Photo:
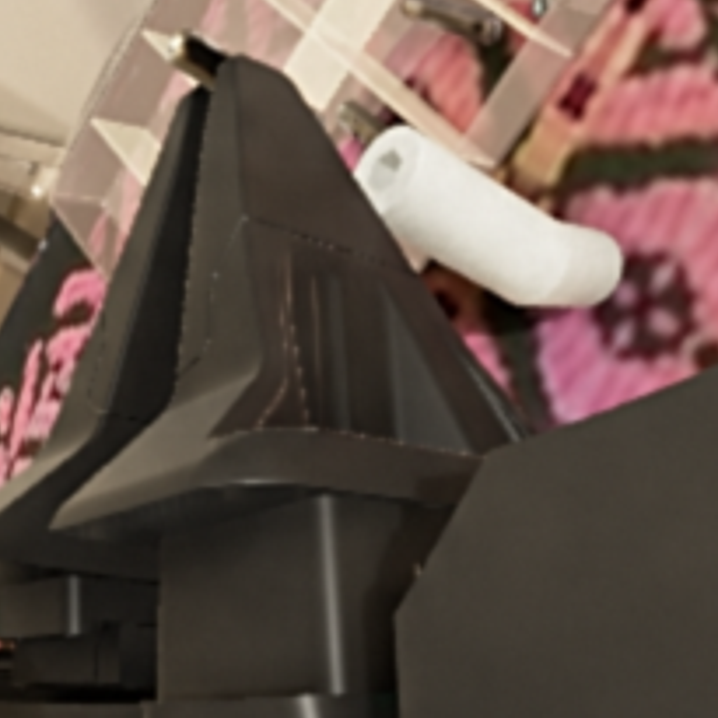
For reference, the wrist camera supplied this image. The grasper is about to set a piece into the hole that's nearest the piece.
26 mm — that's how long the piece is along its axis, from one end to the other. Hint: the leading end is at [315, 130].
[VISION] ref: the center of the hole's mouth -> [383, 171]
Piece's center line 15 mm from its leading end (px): [237, 82]
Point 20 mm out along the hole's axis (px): [283, 110]
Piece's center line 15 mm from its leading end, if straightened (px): [236, 83]
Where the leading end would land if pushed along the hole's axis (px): [373, 165]
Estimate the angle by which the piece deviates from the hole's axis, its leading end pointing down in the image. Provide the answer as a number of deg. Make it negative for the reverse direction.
0.7
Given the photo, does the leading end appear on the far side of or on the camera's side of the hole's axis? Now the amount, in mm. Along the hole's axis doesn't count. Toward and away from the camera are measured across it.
3 mm to the far side
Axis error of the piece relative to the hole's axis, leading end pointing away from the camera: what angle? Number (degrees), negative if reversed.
-0.7
